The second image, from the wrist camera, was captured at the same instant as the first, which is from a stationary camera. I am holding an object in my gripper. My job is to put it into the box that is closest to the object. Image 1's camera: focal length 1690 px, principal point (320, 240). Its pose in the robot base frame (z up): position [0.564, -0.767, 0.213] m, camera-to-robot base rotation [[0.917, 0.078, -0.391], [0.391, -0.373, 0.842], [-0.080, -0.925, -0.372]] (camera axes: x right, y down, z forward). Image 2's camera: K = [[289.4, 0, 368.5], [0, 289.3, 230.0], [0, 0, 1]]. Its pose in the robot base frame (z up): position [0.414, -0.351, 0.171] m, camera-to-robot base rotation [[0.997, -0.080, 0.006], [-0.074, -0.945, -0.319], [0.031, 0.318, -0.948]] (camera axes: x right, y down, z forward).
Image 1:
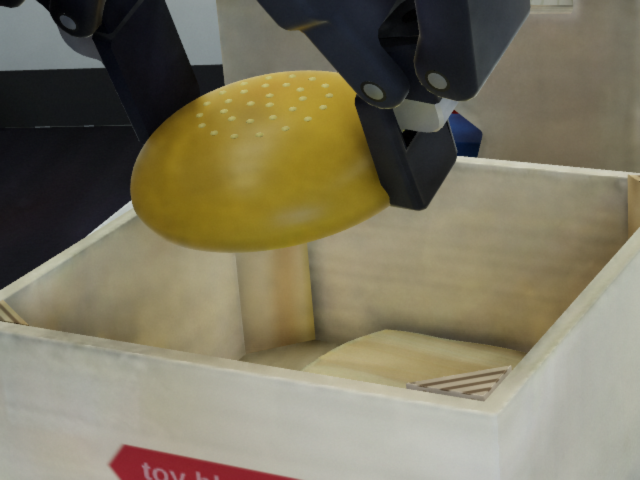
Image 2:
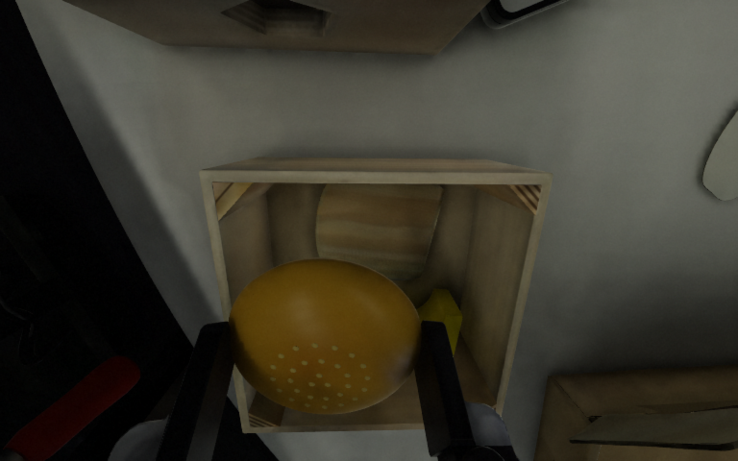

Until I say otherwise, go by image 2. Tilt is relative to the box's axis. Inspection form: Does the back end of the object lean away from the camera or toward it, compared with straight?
The back end leans 9° away from the camera.

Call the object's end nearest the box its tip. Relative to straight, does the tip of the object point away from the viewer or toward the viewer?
toward

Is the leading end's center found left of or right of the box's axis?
left

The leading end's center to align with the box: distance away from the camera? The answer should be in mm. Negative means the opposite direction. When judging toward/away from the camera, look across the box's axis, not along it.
5.0

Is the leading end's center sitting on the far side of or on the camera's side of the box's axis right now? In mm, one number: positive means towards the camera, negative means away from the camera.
5.0

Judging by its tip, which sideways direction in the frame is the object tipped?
Right

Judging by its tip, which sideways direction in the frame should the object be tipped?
Left
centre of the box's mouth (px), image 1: (345, 246)
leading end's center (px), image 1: (281, 181)
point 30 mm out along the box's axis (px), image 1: (335, 125)
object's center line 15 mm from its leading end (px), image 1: (268, 126)
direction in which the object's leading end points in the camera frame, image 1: [0.18, 0.86, 0.48]
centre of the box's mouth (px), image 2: (375, 322)
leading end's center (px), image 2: (328, 330)
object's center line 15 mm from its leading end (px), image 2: (322, 364)
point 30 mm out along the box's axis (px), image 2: (380, 377)
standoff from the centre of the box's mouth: 12.4 mm
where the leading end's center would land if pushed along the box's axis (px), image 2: (331, 312)
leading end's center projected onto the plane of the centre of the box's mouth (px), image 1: (285, 229)

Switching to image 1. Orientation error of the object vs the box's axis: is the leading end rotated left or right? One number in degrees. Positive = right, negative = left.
6
